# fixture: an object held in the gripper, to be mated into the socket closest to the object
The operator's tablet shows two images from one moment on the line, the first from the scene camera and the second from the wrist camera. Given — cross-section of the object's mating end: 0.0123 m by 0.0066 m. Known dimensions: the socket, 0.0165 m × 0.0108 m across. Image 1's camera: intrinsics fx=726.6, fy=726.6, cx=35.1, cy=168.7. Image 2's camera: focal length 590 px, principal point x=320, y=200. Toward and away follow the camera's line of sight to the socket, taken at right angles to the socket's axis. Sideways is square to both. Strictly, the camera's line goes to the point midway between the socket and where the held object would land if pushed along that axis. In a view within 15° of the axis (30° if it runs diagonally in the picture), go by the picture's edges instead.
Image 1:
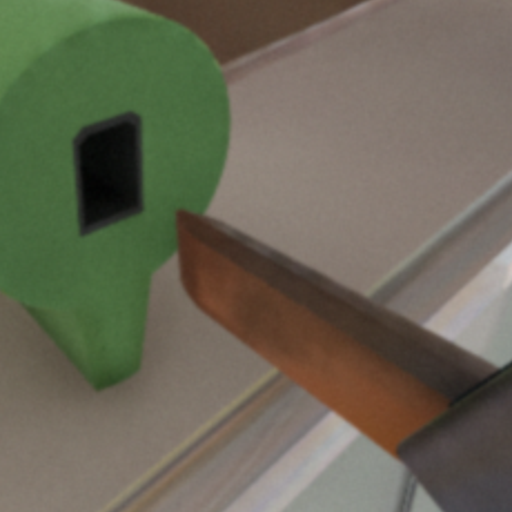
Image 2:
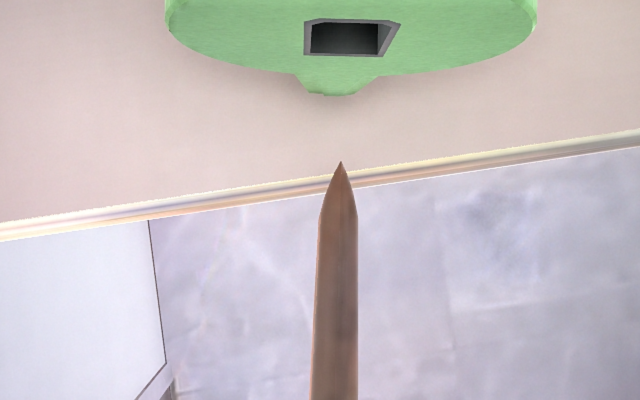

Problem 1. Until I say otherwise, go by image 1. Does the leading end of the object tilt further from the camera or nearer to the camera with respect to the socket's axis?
Further

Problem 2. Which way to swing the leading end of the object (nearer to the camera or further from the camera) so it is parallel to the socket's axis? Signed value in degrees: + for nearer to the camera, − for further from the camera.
5

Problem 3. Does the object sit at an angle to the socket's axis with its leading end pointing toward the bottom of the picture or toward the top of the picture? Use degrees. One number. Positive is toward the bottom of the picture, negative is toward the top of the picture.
3

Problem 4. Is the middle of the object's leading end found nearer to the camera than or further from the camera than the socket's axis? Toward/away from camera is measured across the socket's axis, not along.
Further

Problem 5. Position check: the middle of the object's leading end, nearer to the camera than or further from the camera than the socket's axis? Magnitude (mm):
Further, 1.4 mm

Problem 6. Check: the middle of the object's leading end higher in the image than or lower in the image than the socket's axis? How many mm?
Lower, 2.5 mm

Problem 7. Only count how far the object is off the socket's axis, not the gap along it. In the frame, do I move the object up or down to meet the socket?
up

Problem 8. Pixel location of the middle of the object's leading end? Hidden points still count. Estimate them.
x=177, y=242

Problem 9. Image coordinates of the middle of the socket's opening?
x=109, y=173

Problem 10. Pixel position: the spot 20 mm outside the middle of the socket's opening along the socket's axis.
x=189, y=230

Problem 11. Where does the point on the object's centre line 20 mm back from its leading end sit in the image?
x=280, y=307

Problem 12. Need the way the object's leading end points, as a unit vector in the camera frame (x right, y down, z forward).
[-0.46, -0.31, 0.83]

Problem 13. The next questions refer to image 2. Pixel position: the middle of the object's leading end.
x=338, y=166

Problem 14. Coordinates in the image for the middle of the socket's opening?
x=347, y=39

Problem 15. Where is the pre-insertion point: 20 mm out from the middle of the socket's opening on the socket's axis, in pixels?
x=345, y=176

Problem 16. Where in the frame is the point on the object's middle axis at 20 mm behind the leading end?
x=334, y=300

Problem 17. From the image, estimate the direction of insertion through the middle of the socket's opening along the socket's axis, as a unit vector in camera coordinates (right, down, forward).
[0.02, -1.00, 0.00]

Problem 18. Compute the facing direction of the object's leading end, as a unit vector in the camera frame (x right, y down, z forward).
[0.03, -0.99, 0.10]

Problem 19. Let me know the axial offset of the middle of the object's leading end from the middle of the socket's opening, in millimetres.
18.3 mm

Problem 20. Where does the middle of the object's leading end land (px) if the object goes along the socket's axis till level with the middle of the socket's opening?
x=340, y=44

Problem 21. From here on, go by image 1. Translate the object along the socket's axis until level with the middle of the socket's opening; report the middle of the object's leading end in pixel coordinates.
x=106, y=189

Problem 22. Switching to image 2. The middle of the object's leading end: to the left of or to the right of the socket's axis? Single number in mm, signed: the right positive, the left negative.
-1.1

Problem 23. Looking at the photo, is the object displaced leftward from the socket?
Yes
